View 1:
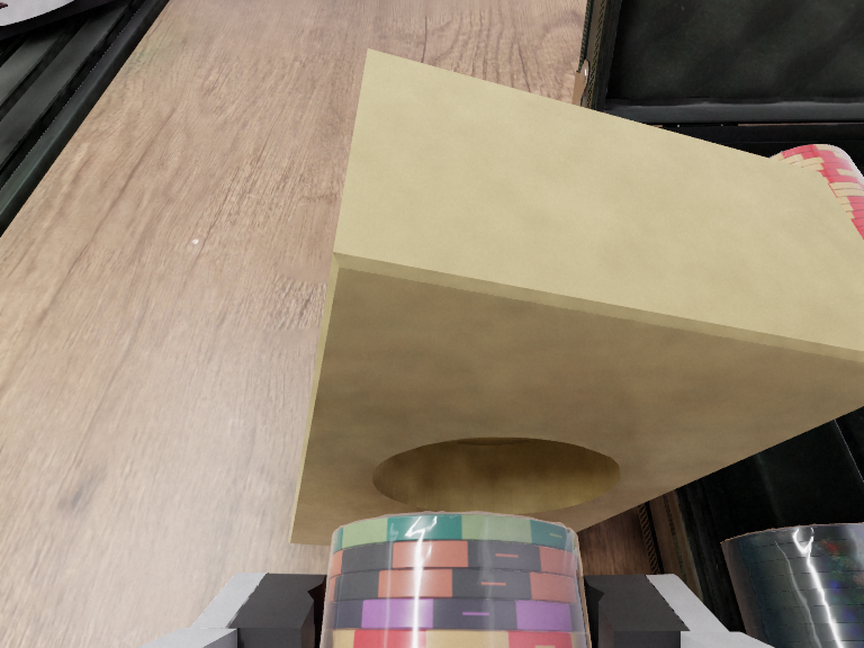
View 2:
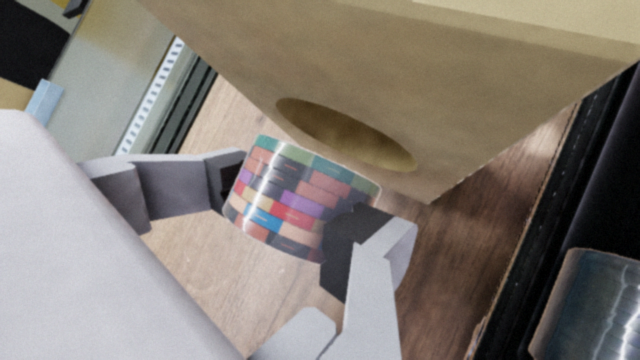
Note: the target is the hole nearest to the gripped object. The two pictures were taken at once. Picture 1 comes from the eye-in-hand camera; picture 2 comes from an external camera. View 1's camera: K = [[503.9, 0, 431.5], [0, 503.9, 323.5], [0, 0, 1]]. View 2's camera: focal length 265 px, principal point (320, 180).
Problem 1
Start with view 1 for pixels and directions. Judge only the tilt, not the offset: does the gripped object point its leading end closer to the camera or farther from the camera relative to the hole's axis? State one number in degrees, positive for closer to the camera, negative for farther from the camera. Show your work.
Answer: Leading end at (453, 534)
10 mm back along its center line: (454, 600)
If it were straight, that would be at (454, 600)
The difference has a component of 0.3 px farther from the camera
At about 0.77 px/mm, that's 0.3 / 0.77 = 0.4 mm
Its rear end leans asin(0.4 / 10) = 2° that way, so its leading end points closer to the camera
So: 2
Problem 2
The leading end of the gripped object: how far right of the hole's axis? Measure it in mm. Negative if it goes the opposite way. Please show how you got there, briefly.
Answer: Leading end at (453, 534), hole at (494, 483)
Gap along the axis ≈ 7.6 mm
Pushed straight in, it lands at (453, 489)
Its miss has a component of 40.9 px left
Scale that way ≈ 5.67 px/mm
Offset = 40.9 / 5.67 = 7.2 mm
So: -7.2
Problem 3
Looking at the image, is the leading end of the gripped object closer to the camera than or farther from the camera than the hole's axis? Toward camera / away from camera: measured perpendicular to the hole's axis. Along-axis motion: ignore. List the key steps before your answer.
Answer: View 1: leading end at (453, 534), hole at (494, 483)
View 2: leading end at (320, 160), hole at (344, 139)
Let g be the gap along the axis, d the offset away from view 1's camera, and s the offset to the right in view 1
s ≈ -7.2 mm
In view 1 it looks 8.1 mm out along the axis: 0.96 g + 0.29 d + 0.01 s = 8.1
In view 2 it looks -4.0 mm across the axis (right is positive): 0.59 d + 0.81 s = -4.0
Solving: g = 7.6 mm, d = 3.1 mm
So: farther
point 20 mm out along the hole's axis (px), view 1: (501, 616)
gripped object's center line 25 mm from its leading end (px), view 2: (287, 235)
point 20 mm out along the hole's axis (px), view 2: (314, 203)
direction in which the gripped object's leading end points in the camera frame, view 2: [0.40, -0.92, 0.01]
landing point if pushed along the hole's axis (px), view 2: (330, 138)
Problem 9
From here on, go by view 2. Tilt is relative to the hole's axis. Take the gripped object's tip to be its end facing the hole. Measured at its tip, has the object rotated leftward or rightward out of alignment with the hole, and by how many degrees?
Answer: Leftward, 2°
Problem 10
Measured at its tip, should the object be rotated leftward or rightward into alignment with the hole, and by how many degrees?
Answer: Rightward, 2°
